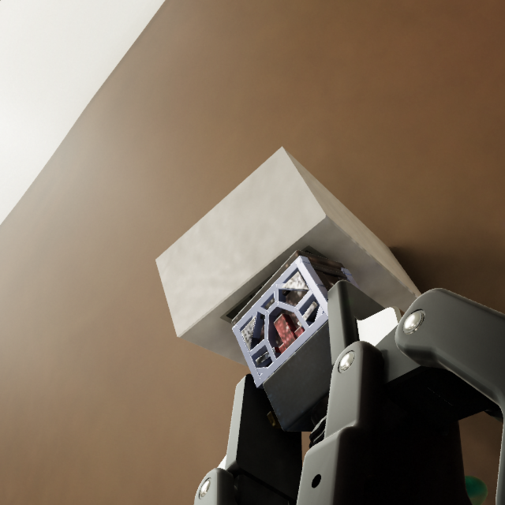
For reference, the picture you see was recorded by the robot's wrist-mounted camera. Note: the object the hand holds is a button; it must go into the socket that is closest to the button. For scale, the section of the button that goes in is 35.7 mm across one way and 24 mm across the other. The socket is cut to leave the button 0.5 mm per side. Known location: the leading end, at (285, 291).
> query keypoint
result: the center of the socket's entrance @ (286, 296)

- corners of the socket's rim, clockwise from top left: (224, 315), (308, 247), (346, 277), (268, 337)
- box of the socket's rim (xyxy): [224, 247, 346, 337]
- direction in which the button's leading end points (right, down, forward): [-0.38, -0.69, 0.61]
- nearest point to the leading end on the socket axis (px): (291, 304)
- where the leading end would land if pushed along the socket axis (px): (281, 282)
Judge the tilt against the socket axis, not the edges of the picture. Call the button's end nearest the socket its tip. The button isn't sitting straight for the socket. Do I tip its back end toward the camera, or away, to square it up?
Toward
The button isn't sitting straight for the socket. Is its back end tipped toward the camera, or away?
Away
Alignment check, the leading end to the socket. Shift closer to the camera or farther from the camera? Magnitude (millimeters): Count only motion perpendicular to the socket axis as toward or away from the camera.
farther, 7.9 mm
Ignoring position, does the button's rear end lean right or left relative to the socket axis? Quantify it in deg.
right, 3°
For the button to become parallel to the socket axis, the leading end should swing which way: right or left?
right
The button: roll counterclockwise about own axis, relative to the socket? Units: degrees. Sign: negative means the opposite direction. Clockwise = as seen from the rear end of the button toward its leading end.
11
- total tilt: 5°
